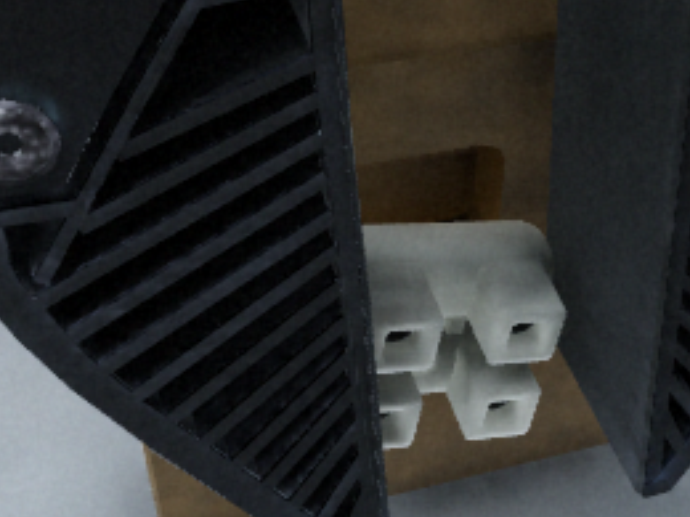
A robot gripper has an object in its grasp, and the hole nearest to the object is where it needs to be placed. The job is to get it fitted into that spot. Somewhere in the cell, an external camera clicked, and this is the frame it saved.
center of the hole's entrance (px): (383, 229)
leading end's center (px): (413, 283)
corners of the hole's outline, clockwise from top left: (253, 182), (507, 141), (494, 268), (264, 313)
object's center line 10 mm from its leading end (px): (443, 353)
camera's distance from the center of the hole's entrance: 16.2 cm
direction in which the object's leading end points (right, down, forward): [-0.41, -0.68, 0.61]
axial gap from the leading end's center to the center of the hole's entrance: 10.2 mm
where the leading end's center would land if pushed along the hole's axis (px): (385, 208)
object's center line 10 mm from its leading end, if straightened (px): (441, 362)
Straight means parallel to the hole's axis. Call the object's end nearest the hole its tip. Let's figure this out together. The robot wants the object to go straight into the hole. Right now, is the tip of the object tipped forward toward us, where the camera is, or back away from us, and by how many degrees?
Back away from us, 7 degrees.
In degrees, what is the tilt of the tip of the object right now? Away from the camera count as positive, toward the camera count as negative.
+7°
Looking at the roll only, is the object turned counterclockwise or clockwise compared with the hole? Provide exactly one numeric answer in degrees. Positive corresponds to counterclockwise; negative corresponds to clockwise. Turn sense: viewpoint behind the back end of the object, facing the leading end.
-12
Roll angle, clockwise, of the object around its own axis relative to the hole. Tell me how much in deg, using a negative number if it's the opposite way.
12
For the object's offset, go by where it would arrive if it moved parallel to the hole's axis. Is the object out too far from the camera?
No
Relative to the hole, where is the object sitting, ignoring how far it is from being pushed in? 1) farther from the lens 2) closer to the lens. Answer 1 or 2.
2
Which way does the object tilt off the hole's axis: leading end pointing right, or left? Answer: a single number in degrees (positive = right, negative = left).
-2
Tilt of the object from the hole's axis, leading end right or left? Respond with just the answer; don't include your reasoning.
left
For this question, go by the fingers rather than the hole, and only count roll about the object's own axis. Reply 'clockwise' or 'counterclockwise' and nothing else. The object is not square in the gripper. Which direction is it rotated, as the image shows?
clockwise
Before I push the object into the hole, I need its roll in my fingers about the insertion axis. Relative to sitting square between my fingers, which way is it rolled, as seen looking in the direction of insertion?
Clockwise
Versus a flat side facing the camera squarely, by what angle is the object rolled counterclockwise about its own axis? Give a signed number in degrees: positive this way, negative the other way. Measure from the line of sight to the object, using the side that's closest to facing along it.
-27
